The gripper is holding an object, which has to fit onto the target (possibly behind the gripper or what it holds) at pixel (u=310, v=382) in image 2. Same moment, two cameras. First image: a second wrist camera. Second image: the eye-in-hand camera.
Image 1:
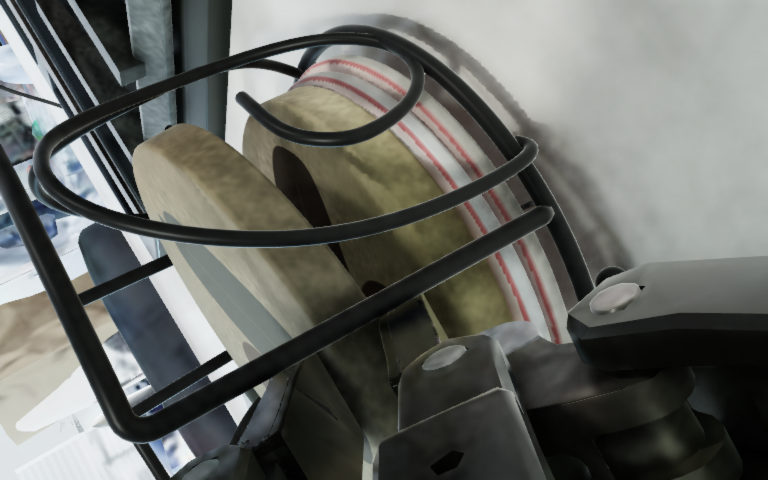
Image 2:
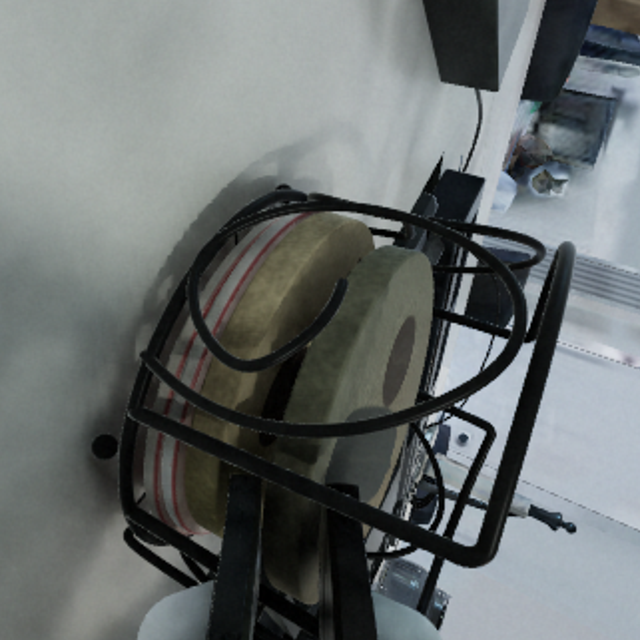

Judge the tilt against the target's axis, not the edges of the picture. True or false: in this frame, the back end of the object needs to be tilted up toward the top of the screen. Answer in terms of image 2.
False

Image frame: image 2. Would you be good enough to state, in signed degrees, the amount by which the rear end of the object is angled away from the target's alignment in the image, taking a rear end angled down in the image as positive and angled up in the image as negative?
-4°

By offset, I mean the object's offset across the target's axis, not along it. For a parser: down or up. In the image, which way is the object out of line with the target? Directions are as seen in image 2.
down

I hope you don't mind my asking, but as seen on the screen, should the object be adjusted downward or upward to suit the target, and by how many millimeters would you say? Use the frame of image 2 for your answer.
Upward, 4.2 mm

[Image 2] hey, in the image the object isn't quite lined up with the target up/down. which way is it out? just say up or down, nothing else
down

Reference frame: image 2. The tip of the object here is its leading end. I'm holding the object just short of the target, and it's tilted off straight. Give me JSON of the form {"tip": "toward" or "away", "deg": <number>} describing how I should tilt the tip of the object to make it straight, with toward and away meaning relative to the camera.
{"tip": "toward", "deg": 4}

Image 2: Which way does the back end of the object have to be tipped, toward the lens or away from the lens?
Away from the lens
